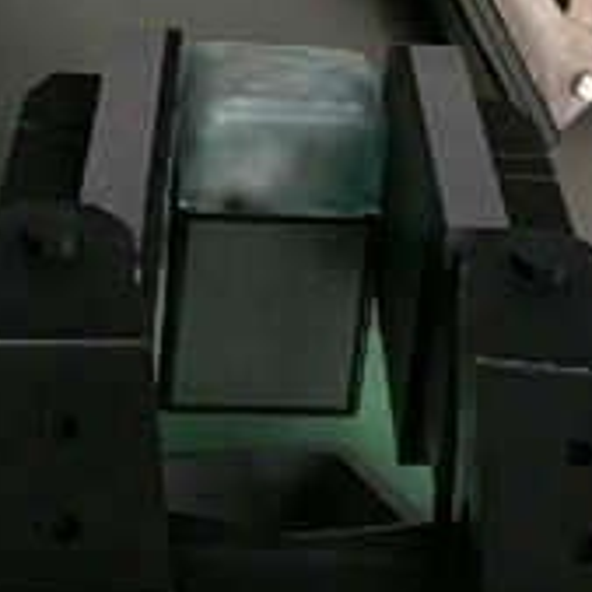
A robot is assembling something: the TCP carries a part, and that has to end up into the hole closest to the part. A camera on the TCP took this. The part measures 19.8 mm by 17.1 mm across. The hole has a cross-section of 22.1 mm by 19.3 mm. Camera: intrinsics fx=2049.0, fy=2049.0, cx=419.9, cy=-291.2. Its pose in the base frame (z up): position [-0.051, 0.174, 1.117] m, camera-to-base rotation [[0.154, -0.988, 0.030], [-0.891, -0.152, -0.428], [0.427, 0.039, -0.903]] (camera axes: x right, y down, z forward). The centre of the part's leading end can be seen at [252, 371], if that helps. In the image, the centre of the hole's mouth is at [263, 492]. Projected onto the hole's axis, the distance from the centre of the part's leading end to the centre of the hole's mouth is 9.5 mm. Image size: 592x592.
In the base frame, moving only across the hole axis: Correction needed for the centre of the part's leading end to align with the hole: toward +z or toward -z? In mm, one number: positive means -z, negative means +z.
-6.6
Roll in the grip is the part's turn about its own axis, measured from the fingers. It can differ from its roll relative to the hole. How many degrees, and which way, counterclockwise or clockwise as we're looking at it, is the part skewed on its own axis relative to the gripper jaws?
3 degrees counterclockwise
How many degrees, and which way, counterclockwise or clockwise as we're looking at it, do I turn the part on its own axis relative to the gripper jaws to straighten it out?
3 degrees clockwise
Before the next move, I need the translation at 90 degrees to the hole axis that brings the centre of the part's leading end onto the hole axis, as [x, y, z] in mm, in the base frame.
[0.0, 0.5, 6.6]
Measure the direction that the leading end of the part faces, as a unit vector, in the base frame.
[-0.96, -0.14, -0.22]
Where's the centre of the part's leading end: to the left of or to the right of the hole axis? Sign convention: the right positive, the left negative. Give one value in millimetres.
-2.1
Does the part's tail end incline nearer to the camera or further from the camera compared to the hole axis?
Nearer
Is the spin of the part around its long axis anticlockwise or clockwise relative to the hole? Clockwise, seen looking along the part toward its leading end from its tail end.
Clockwise
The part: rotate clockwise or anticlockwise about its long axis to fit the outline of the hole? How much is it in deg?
15° anticlockwise
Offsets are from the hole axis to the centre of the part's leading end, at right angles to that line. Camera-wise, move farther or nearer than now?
Nearer
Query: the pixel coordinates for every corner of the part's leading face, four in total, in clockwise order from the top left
[151, 323], [341, 329], [360, 422], [153, 418]
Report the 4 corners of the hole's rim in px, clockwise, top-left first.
[124, 462], [331, 448], [407, 523], [184, 543]
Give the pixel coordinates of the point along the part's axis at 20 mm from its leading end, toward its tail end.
[272, 188]
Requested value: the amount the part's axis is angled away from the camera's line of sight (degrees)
58
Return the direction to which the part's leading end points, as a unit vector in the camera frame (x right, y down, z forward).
[-0.12, 0.97, 0.23]
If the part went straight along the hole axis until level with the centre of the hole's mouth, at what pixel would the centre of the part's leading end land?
[243, 466]
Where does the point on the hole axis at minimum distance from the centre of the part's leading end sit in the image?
[272, 394]
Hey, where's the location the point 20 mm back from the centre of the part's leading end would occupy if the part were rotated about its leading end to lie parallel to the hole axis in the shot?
[270, 171]
